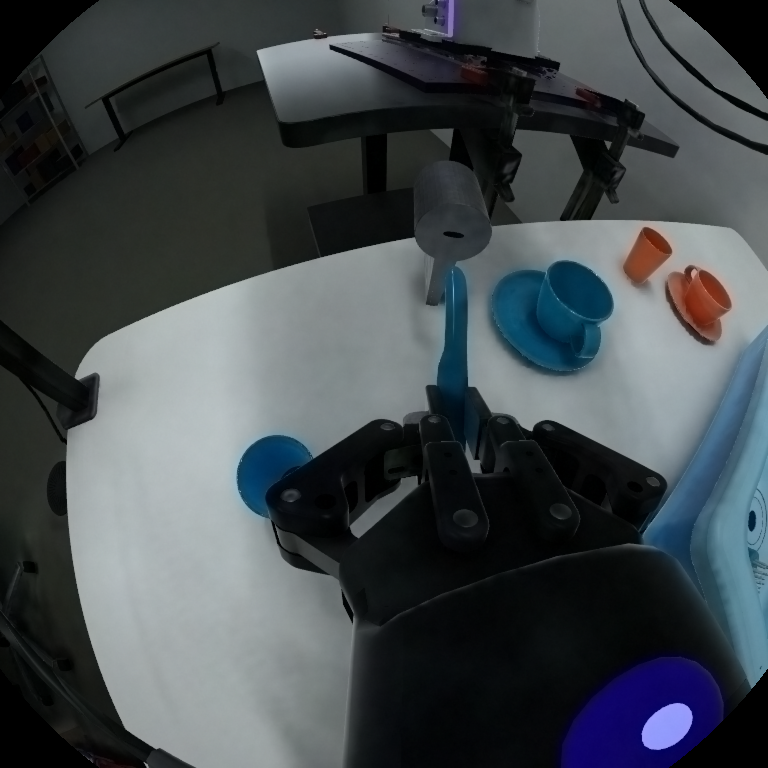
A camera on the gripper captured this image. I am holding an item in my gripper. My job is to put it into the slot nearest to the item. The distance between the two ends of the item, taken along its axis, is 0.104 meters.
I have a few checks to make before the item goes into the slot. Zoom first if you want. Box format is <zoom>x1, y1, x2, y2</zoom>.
<zoom>360, 170, 540, 350</zoom>
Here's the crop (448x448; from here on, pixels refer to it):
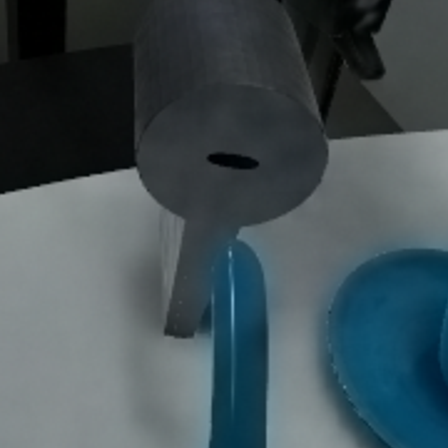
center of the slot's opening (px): [233, 161]
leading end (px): [237, 241]
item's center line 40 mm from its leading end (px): [238, 422]
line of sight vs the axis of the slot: 40 deg
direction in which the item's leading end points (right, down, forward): [0.04, -1.00, 0.03]
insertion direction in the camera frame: [0.05, -0.91, 0.41]
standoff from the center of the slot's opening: 34 mm
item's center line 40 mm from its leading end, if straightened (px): [252, 392]
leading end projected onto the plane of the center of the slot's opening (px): [225, 146]

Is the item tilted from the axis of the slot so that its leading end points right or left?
right

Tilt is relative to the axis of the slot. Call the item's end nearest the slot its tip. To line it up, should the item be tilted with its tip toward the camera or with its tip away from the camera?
Tilt it 22° with its tip away from the camera.

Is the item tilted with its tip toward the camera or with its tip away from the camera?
It's tilted 22° with its tip toward the camera.

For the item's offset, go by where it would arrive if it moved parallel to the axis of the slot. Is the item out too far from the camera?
No

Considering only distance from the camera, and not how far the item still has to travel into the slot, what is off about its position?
It is too close to the camera
